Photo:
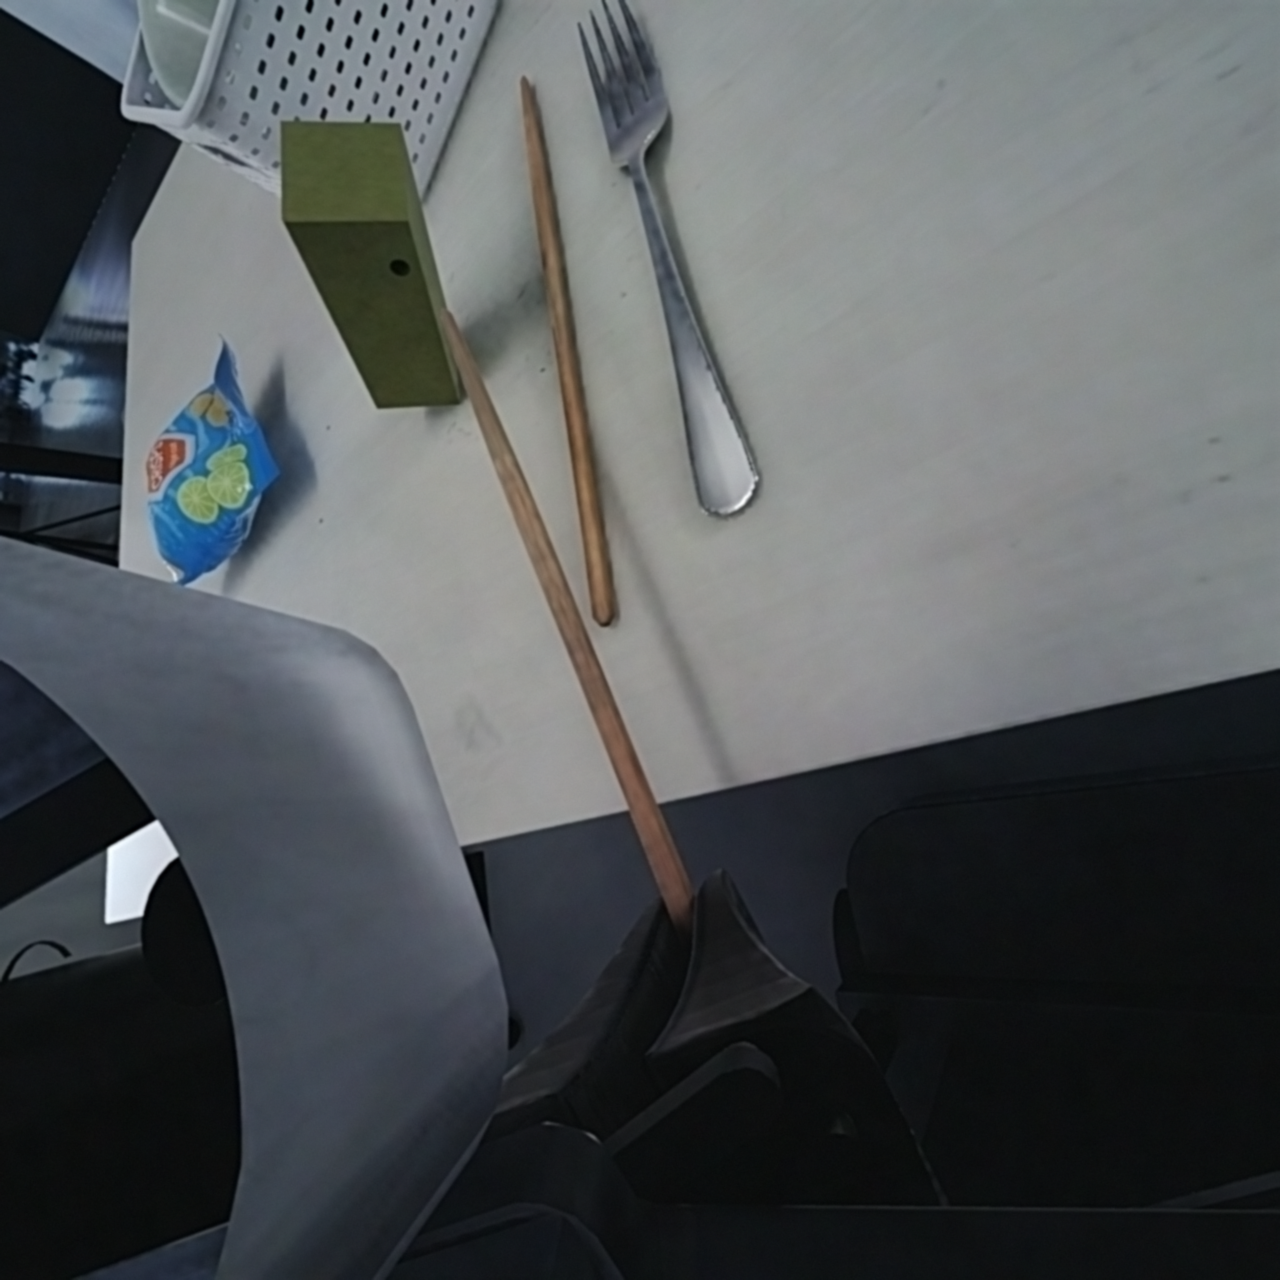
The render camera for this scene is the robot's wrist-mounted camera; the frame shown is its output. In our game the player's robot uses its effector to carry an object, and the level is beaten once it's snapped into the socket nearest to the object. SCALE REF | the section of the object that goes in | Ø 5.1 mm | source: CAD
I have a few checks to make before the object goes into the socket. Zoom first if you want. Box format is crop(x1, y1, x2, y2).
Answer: crop(380, 250, 550, 420)
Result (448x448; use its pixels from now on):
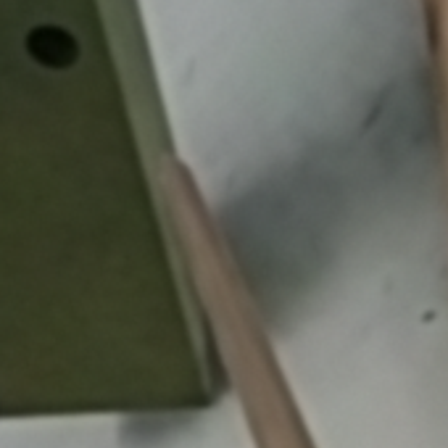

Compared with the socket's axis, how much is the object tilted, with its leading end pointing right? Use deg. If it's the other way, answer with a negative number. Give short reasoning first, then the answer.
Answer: Leading end at (168, 156)
30 mm back along its center line: (242, 339)
If it were straight, that would be at (188, 371)
The difference has a component of 54.7 px right
At about 9.14 px/mm, that's 54.7 / 9.14 = 6.0 mm
Its tail end leans asin(6.0 / 30) = 12° that way, so its leading end points left
Answer: -12

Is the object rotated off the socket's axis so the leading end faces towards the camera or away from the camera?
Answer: Away

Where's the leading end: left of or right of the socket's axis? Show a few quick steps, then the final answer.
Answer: Leading end at (168, 156), socket at (53, 47)
Gap along the axis ≈ 17.5 mm
Pushed straight in, it lands at (158, 38)
Its miss has a component of 107.7 px right
Scale that way ≈ 8.79 px/mm
Offset = 107.7 / 8.79 = 12.3 mm
Answer: Right
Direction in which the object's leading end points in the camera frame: [-0.38, -0.87, 0.31]
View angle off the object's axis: 39°
